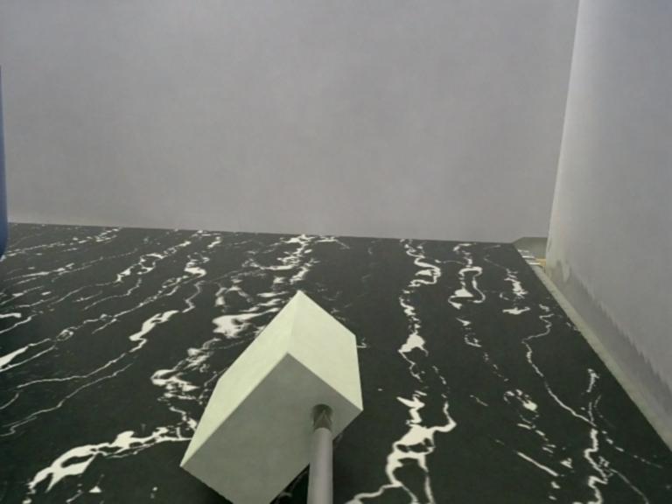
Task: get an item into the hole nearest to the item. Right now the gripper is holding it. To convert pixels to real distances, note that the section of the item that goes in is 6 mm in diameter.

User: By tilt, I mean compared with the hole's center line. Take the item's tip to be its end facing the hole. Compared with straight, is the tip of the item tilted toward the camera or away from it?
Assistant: The tip is tilted 7° away from the camera.
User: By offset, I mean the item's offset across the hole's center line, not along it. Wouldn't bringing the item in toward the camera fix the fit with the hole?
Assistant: No
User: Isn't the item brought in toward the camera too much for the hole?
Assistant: Yes
